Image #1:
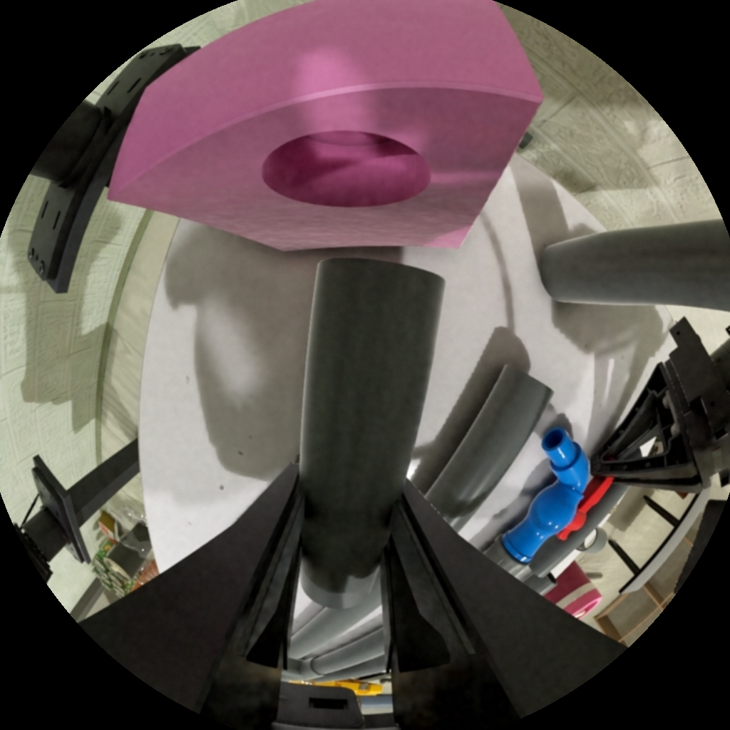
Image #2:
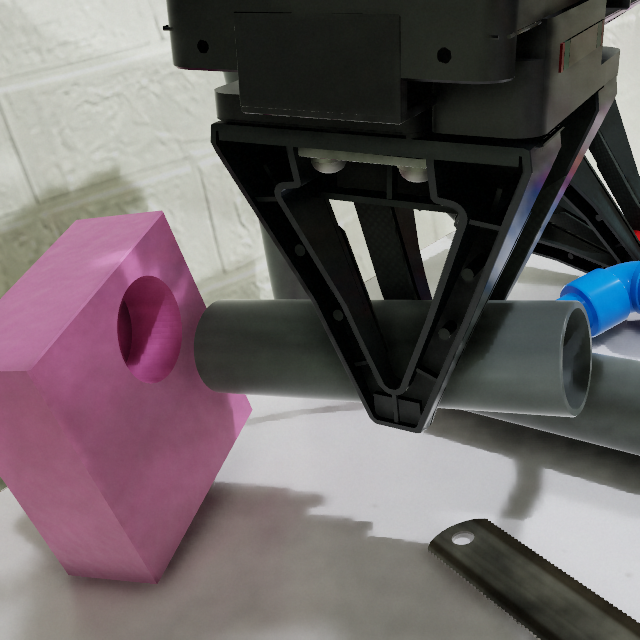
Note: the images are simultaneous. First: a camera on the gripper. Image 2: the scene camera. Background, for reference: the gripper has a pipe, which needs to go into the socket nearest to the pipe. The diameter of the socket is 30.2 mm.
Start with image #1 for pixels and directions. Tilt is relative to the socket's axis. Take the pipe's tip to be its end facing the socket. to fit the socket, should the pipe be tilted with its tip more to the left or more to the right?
left

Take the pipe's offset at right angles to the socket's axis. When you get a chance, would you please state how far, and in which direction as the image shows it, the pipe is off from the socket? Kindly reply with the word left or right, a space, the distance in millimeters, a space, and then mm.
right 8 mm

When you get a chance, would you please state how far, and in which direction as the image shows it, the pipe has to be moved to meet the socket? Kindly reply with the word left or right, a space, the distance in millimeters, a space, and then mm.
left 8 mm

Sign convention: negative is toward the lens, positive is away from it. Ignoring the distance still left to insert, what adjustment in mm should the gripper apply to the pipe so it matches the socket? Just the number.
-9
